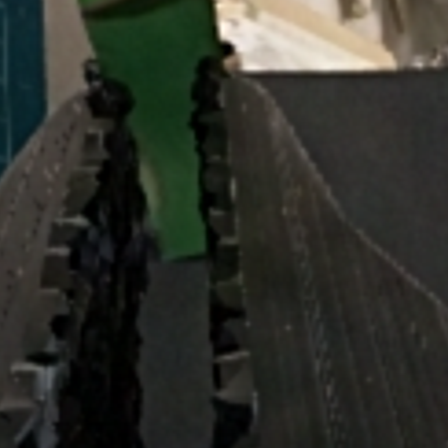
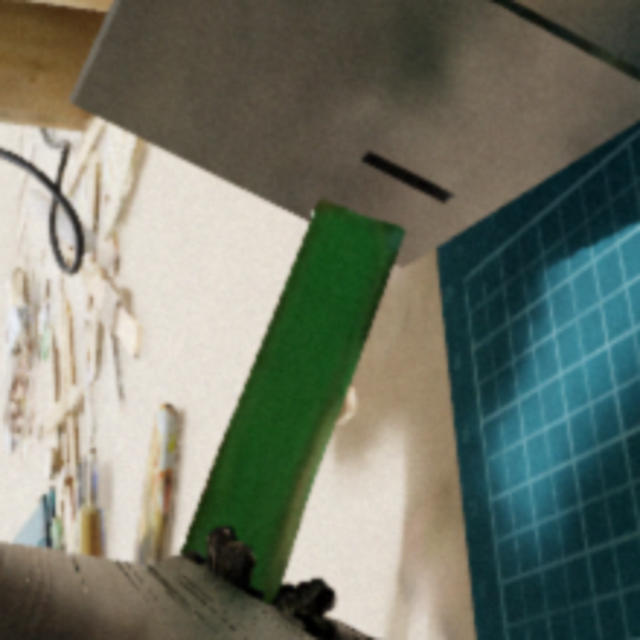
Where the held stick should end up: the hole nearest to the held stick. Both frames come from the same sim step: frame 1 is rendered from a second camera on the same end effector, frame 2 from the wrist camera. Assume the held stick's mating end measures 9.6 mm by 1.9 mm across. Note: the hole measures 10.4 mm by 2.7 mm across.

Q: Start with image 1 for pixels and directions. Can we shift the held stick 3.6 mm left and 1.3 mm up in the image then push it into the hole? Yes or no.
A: No. Twist the held stick 11.3° clockwise, as seen from its rear end. Then make that move, and guide it straight in.
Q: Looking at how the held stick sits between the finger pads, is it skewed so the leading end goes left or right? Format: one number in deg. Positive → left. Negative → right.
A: 0.0
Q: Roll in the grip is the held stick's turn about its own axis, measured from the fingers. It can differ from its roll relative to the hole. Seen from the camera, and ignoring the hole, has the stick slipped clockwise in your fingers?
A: No
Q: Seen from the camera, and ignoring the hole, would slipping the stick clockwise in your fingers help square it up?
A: Yes
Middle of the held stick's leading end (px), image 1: (202, 245)
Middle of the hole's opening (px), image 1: (173, 249)
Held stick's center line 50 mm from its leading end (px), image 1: (172, 88)
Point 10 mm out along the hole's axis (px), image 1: (167, 227)
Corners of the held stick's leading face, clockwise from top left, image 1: (158, 246), (242, 229), (245, 245), (162, 262)
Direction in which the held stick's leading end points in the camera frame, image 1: [0.06, 0.30, 0.95]
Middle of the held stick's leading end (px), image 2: (362, 214)
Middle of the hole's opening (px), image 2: (407, 177)
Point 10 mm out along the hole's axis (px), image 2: (378, 259)
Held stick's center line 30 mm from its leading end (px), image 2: (258, 492)
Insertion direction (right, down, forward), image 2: [0.34, -0.84, 0.41]
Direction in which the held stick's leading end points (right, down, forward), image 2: [0.35, -0.85, 0.40]
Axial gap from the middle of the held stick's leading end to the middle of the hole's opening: 6.8 mm
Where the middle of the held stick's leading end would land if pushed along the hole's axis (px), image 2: (382, 158)
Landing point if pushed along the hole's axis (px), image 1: (204, 260)
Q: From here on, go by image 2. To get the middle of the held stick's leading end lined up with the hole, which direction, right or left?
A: Right
